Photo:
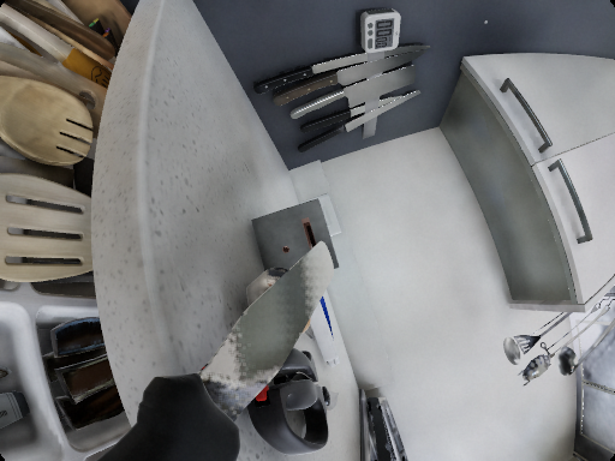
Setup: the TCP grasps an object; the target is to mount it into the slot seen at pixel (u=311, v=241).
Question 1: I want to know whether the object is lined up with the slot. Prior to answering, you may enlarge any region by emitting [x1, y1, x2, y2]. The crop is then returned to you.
[250, 190, 410, 350]
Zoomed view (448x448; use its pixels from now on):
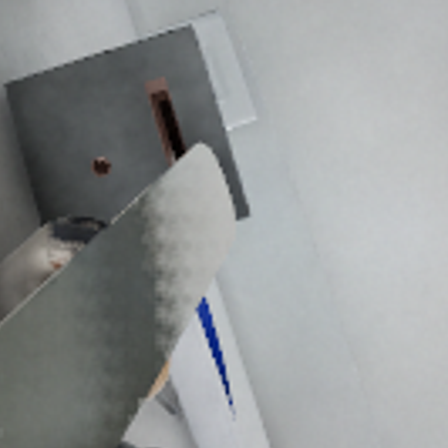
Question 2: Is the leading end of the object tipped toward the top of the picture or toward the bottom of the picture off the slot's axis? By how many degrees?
18° up
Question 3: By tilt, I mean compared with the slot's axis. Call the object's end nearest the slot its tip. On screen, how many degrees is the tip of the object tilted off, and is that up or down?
18°, up
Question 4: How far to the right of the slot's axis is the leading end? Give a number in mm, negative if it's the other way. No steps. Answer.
14.4
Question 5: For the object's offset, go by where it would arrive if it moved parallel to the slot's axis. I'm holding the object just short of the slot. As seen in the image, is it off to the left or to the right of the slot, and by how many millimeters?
To the right, 14.4 mm
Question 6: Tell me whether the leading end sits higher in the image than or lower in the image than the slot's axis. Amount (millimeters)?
10.1 mm lower
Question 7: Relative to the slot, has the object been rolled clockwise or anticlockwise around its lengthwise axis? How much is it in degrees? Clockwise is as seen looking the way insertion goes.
1° anticlockwise
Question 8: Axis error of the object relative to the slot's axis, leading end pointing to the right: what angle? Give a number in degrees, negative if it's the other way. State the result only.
10
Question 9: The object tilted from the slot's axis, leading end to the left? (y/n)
no
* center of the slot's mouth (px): (173, 145)
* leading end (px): (223, 180)
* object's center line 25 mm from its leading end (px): (201, 211)
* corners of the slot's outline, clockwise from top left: (149, 94), (166, 88), (198, 197), (180, 202)
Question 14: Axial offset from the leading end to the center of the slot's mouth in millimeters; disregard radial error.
Unclear when looking along the axis: about 0 to 12 mm. A look from the side would settle it.
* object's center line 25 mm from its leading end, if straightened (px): (219, 179)
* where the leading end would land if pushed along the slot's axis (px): (224, 180)
